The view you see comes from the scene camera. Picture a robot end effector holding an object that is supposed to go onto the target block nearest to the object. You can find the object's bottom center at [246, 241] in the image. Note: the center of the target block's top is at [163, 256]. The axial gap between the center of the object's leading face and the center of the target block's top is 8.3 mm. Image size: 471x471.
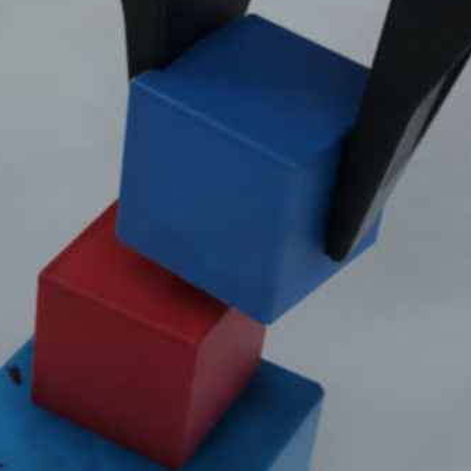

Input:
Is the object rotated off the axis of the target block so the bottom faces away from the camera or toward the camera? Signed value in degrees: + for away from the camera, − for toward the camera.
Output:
0
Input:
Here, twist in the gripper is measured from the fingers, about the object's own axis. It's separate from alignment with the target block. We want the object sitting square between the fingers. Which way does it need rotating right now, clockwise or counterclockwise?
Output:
It needs rotating counterclockwise, by 11°.
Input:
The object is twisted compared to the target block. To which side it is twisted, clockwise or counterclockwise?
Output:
Clockwise
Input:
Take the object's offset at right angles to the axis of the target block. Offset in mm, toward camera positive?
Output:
4 mm
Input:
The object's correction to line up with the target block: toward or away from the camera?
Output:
Away
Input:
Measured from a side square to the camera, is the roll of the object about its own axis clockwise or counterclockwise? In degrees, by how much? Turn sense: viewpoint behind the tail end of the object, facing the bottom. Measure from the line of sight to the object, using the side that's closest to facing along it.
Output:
Clockwise, 31 deg
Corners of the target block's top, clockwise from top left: [35, 272], [133, 179], [285, 242], [197, 344]
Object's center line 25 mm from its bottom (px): [268, 104]
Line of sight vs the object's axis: 53 deg
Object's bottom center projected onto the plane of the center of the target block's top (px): [240, 282]
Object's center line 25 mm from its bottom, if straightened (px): [267, 105]
